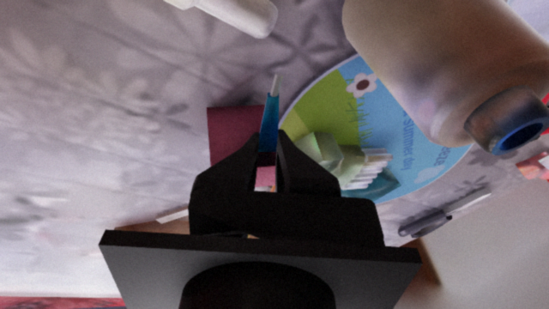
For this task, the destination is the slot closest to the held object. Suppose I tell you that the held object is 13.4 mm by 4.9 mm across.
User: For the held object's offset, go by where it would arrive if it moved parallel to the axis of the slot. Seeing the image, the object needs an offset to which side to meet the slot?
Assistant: The left
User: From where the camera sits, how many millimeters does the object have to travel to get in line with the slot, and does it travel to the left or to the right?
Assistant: 2.8 mm, to the left
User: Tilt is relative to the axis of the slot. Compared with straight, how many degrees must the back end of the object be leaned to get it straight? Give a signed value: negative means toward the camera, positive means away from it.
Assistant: -13°
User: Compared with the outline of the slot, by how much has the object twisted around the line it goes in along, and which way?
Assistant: Clockwise, 12°.
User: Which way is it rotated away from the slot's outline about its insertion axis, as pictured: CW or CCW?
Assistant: CW
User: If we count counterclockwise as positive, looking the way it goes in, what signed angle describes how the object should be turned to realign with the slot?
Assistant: 12°
